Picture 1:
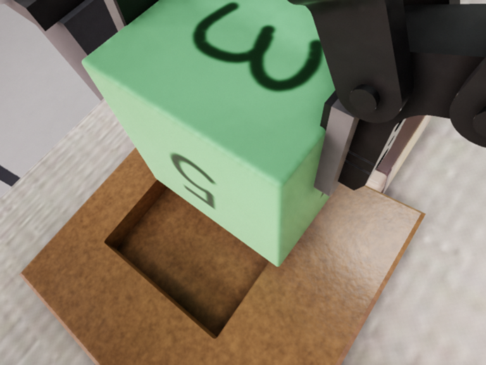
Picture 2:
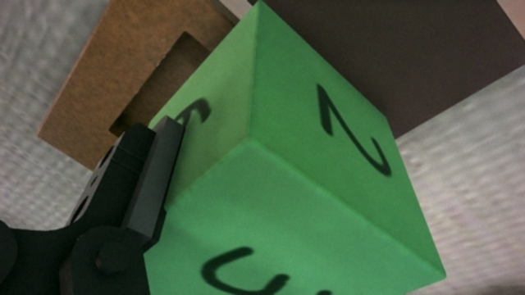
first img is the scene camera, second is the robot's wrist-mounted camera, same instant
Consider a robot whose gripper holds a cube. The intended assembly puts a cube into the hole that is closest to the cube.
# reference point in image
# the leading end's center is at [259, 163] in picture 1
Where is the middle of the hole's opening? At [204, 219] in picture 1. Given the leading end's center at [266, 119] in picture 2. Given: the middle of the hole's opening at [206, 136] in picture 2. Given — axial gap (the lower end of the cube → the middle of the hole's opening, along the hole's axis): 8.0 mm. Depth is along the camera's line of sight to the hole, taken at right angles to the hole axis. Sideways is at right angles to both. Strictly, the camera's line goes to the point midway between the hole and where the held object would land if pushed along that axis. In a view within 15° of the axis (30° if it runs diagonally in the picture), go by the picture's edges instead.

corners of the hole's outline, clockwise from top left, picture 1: [197, 133], [314, 194], [215, 340], [103, 241]
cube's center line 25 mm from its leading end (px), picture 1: [257, 128]
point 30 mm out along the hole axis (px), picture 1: [178, 188]
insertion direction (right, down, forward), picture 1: [0.23, 0.48, 0.85]
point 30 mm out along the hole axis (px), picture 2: [185, 183]
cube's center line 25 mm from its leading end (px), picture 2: [265, 164]
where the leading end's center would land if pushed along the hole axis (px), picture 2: [269, 107]
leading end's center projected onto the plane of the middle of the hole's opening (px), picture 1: [263, 172]

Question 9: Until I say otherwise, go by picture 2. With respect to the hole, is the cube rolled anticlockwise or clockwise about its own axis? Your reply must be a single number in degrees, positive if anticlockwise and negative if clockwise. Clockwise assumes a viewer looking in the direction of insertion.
-1

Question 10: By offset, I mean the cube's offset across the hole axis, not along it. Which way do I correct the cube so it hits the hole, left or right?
left

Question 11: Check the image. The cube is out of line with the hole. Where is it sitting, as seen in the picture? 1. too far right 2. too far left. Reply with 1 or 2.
1

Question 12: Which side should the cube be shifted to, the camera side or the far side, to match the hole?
The far side, 26.7 mm.

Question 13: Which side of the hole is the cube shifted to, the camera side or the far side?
The camera side, 26.7 mm.

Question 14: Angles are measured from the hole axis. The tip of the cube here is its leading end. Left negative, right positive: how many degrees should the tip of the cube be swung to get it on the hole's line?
8°

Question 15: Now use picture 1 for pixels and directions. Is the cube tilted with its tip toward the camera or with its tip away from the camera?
It's tilted 4° with its tip away from the camera.
